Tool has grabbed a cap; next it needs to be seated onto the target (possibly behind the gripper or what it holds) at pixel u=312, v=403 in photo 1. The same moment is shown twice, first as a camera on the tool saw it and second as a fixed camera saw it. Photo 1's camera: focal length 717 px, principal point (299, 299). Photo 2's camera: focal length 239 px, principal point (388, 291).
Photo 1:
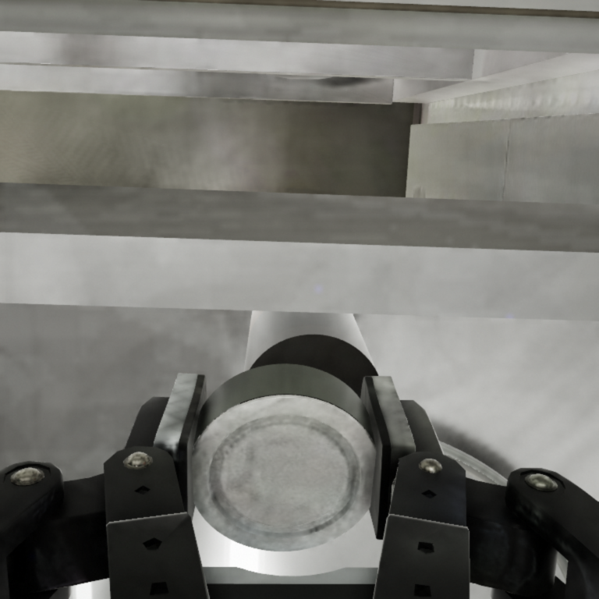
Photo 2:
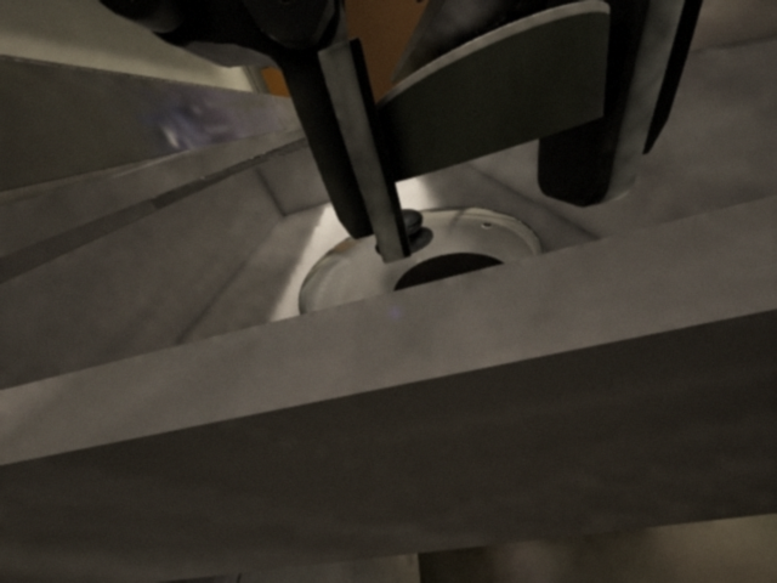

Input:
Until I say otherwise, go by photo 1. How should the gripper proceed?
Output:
Swing the cap's tail end 12° towards the camera, pivoting on its leading end. Move the cap 7.9 mm right and 6.4 mm away from the camera. Then slide it straight on.
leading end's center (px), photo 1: (283, 441)
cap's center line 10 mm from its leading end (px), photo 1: (284, 470)
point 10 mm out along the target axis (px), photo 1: (314, 417)
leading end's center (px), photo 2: (477, 154)
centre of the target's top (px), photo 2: (450, 285)
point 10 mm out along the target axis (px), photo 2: (447, 260)
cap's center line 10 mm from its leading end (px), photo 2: (471, 99)
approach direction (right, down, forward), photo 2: [0.27, 0.76, 0.59]
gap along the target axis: 37.6 mm
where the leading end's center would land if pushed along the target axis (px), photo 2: (483, 288)
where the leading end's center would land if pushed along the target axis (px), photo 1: (281, 384)

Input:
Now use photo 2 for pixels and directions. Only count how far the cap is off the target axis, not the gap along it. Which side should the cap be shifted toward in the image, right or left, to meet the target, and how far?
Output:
Left, 9.7 mm
